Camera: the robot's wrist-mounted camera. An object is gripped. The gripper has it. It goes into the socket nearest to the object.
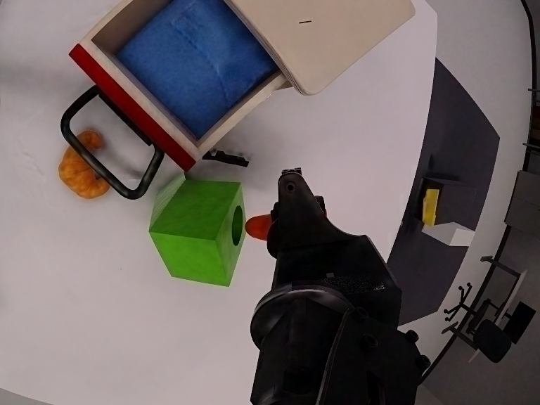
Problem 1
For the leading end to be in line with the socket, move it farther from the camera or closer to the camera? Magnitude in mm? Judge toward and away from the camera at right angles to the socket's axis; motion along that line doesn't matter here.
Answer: Hard to tell from this view: somewhere between 2.0 mm farther and 15.0 mm farther. A closer look or another angle would help.

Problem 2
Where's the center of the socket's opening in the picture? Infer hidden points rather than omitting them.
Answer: [237, 225]

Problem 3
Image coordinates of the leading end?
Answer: [245, 226]

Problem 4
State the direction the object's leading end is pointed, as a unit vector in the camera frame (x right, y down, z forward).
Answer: [-0.99, -0.06, 0.12]

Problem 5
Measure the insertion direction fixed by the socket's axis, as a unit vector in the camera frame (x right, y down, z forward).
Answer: [-0.99, -0.07, 0.15]

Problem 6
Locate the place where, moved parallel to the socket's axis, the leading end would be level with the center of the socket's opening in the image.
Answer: [235, 225]

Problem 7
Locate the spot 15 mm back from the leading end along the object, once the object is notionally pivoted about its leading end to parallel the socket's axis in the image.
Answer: [264, 228]
